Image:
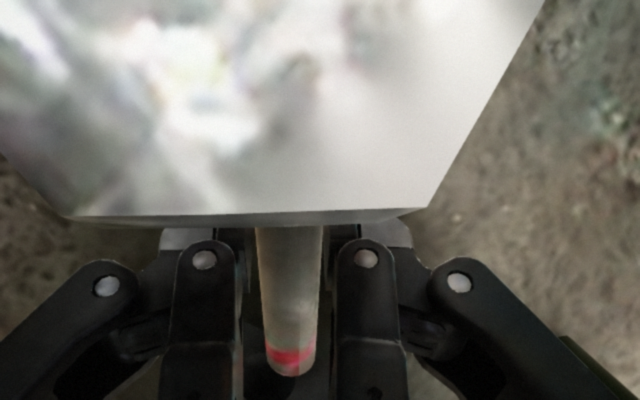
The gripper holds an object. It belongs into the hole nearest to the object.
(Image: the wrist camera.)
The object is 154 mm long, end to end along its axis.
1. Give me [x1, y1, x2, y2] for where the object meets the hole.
[160, 150, 410, 400]
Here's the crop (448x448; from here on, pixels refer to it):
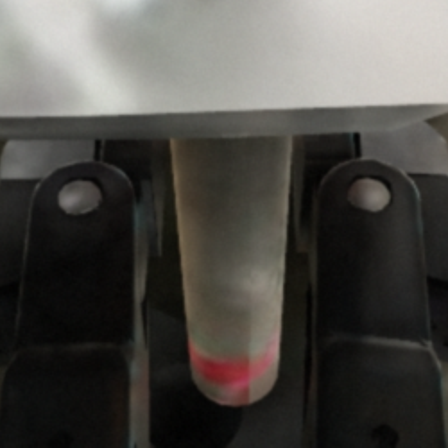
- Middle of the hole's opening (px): [189, 408]
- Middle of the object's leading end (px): [234, 367]
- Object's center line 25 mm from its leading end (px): [232, 300]
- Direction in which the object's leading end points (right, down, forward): [-0.02, 0.74, 0.68]
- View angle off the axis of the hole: 30°
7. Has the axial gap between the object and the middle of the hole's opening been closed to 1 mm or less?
Yes
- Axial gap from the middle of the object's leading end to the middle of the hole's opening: 1.0 mm
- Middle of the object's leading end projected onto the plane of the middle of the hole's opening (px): [234, 369]
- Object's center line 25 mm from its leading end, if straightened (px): [245, 299]
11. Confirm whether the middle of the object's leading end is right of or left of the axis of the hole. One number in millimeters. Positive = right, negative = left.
8.4
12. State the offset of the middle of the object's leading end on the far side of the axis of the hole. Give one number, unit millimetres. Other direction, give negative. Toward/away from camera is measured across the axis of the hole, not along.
10.7
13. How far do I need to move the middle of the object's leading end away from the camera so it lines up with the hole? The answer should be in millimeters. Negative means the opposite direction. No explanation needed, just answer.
-10.7
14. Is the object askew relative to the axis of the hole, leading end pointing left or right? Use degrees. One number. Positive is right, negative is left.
6
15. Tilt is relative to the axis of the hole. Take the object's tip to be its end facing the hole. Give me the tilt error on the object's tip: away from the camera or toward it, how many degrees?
Away from the camera, 2°
